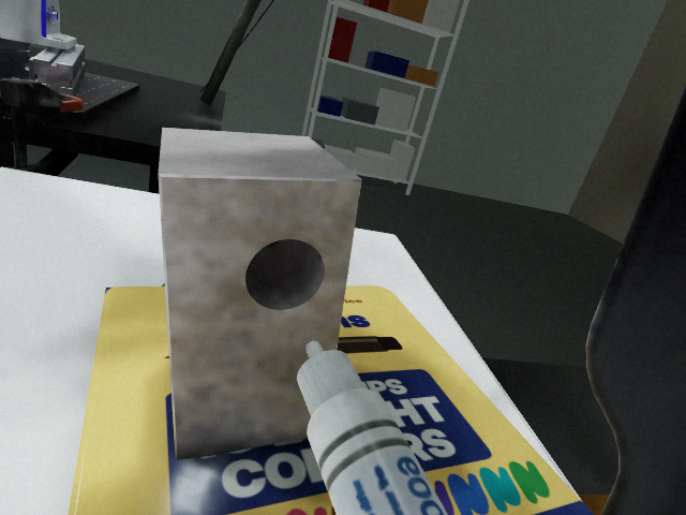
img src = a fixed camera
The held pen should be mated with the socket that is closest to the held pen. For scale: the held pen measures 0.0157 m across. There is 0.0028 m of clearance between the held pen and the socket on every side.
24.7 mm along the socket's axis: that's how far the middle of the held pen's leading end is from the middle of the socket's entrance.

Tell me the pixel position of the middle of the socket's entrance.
(286, 275)
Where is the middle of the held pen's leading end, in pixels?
(311, 343)
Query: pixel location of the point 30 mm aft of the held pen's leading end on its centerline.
(368, 467)
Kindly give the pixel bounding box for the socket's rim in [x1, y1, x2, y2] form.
[245, 239, 324, 309]
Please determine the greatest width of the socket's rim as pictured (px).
81 px
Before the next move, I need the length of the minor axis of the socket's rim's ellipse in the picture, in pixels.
68 px
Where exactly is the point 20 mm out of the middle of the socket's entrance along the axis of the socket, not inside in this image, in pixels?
(305, 318)
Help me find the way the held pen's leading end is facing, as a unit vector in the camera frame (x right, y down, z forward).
[-0.38, -0.56, 0.73]
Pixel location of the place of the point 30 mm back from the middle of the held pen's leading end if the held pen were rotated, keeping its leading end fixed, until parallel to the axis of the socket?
(360, 454)
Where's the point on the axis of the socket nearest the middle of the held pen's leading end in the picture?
(311, 330)
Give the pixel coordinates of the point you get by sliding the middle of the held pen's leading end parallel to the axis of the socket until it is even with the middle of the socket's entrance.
(286, 287)
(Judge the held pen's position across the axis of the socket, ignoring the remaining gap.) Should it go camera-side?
Yes.
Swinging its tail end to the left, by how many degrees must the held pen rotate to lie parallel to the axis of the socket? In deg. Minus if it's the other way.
1
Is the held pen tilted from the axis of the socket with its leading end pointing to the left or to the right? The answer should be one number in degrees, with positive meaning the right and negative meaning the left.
-1
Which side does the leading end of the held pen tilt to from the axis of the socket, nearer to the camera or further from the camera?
Nearer
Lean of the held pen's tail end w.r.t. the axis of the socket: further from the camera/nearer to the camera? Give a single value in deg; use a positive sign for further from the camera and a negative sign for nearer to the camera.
9
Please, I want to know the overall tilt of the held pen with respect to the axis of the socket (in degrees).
9°
